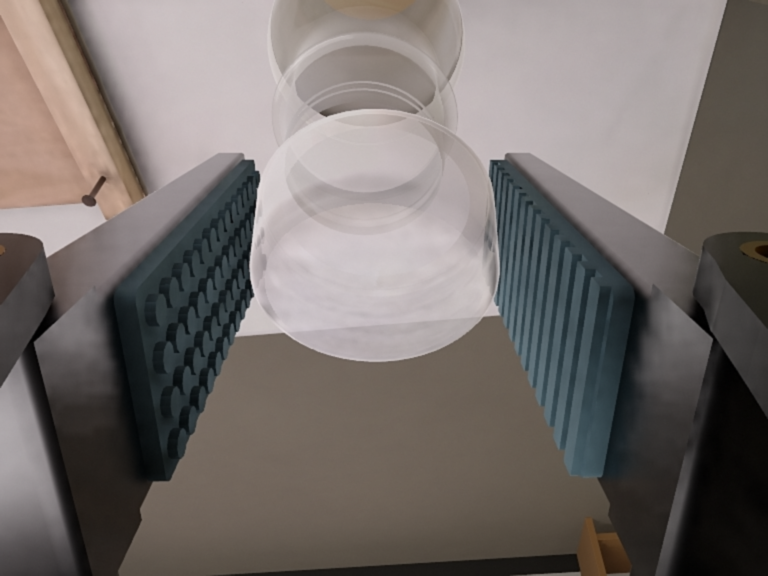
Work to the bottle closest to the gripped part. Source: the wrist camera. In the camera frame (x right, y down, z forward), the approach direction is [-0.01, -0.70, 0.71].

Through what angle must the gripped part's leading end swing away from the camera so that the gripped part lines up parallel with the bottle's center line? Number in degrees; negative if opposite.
1
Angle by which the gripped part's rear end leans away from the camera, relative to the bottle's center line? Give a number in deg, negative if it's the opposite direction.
1
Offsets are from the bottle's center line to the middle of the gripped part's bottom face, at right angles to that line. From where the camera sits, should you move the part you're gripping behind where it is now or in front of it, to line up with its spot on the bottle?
Behind
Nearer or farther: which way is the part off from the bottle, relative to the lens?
Nearer
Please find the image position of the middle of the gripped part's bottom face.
(375, 210)
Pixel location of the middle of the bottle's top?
(364, 166)
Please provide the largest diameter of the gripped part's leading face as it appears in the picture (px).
235
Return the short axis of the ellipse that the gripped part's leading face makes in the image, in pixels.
185
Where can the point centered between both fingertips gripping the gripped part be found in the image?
(374, 218)
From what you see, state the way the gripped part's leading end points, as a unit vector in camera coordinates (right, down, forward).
[0.00, -0.72, 0.69]
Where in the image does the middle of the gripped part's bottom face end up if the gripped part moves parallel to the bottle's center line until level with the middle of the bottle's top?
(375, 153)
